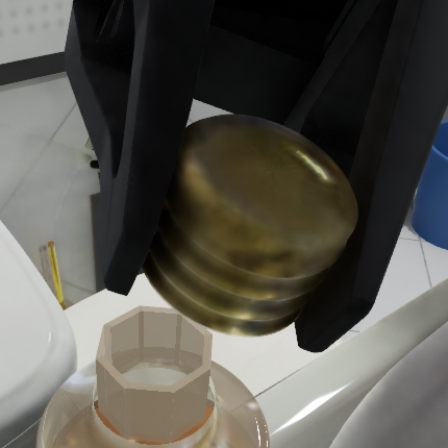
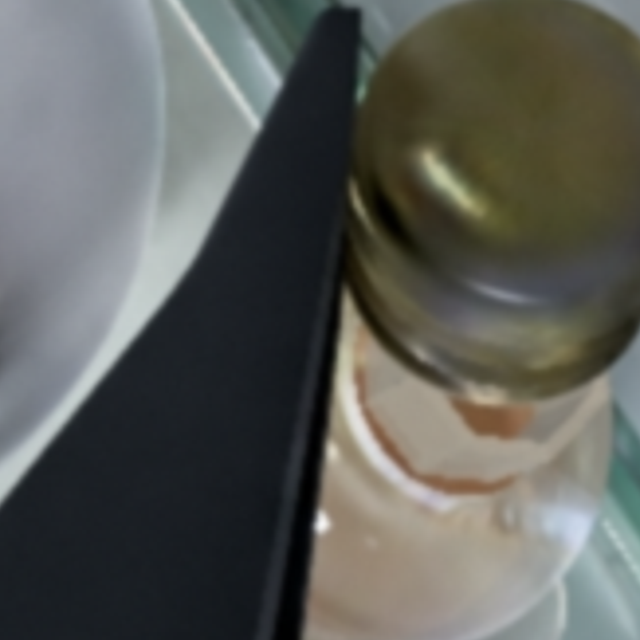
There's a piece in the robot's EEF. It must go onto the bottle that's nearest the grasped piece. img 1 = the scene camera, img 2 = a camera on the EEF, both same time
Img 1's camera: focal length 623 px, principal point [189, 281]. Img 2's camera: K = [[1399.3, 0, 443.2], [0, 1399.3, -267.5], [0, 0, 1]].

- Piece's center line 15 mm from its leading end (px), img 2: [524, 152]
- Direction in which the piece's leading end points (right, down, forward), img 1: [-0.31, 0.64, 0.71]
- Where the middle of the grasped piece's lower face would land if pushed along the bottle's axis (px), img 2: [411, 297]
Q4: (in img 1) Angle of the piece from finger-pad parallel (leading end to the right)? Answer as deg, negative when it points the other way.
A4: 1
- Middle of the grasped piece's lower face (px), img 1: [224, 263]
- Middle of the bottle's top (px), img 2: [510, 339]
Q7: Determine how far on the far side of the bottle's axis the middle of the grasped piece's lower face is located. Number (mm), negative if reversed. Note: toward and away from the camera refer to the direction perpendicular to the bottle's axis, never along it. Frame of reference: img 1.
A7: -2.8
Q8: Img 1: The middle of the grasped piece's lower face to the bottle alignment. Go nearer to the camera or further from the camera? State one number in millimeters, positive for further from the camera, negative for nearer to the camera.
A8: 2.8
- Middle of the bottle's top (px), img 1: [155, 346]
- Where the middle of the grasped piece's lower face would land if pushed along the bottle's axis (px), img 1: [213, 362]
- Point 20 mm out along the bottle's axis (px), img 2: [603, 288]
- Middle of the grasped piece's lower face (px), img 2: [499, 233]
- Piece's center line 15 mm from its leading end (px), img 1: [265, 188]
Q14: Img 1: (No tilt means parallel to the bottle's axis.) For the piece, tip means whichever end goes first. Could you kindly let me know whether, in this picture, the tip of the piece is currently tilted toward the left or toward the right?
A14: The tip is tilted toward the left.
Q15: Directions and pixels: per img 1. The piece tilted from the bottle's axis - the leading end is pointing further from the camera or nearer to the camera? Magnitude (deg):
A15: Further, 6°
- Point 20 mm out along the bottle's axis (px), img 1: [158, 256]
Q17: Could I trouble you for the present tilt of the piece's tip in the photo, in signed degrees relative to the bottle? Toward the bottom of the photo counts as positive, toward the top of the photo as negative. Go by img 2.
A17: +6°
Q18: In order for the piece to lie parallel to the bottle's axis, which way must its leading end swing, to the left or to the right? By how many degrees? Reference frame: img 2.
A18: Left, 15°
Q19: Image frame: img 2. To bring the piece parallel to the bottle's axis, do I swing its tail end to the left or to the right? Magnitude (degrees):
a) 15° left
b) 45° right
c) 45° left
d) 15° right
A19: d
